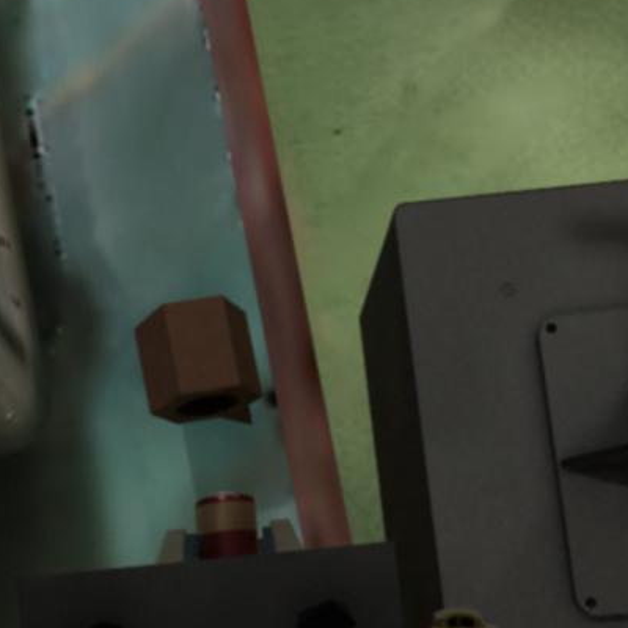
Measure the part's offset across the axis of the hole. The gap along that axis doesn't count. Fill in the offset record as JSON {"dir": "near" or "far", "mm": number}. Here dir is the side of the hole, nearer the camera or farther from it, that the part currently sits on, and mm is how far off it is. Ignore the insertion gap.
{"dir": "far", "mm": 3.2}
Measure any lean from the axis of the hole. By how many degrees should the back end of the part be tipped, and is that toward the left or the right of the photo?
6°, toward the right.
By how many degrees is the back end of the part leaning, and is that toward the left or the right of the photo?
6°, toward the left.
